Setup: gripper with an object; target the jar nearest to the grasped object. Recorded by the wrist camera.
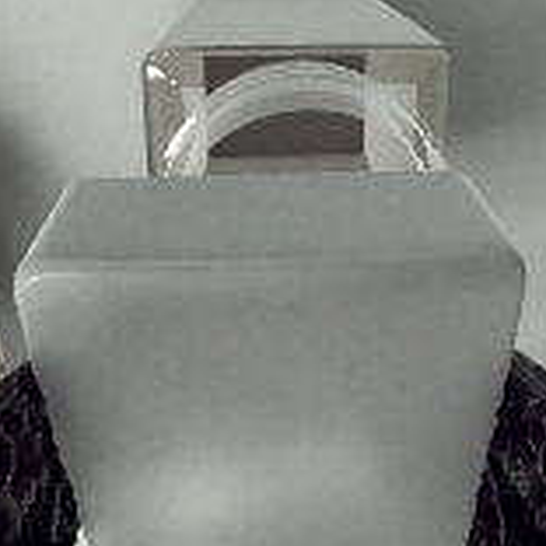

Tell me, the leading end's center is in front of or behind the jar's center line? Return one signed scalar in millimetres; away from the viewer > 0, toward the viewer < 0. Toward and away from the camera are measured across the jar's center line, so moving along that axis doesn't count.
12
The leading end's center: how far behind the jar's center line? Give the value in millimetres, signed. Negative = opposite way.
12
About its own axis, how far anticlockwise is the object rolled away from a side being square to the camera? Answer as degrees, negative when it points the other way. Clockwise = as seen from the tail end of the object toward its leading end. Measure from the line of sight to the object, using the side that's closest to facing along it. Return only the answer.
0
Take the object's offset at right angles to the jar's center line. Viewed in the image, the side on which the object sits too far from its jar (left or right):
Left
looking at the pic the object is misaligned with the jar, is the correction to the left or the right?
to the right
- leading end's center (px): [271, 346]
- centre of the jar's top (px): [308, 243]
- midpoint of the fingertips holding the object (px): [274, 375]
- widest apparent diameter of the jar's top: 307 px
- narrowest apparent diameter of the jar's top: 270 px
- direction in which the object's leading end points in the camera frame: [-0.05, -0.37, 0.93]
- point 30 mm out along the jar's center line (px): [322, 349]
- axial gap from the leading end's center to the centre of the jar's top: 12 mm
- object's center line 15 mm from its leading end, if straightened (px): [273, 407]
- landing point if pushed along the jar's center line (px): [270, 305]
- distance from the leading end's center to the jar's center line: 14 mm
